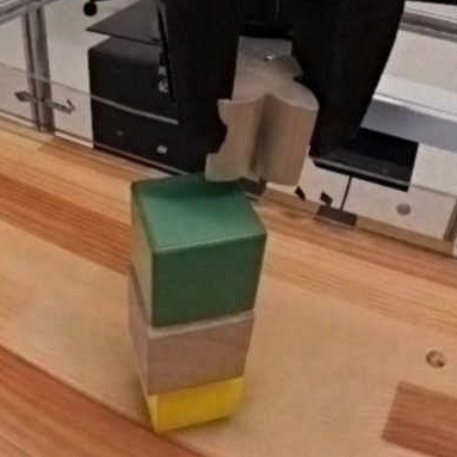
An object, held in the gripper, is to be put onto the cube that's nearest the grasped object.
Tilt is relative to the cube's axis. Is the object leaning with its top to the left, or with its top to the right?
Top to the right
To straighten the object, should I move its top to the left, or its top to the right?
Top to the left
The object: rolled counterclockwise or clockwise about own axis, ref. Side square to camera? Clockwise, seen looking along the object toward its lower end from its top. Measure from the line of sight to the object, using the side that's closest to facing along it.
Counterclockwise
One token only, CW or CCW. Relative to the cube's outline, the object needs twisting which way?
CCW
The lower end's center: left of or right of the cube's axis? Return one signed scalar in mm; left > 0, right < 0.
-12.9
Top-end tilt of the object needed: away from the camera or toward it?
The top end needs tilting 7° away from the camera.
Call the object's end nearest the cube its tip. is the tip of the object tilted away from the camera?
yes
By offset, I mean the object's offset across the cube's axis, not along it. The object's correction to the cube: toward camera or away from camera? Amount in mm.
Toward camera, 15.3 mm.
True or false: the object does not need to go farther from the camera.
True
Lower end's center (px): (250,154)
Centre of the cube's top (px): (196,204)
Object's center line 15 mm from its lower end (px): (259,108)
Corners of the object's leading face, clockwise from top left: (204,123), (289,130), (301,188), (204,181)
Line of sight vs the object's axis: 51°
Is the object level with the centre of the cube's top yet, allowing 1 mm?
No
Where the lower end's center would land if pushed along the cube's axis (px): (248,174)
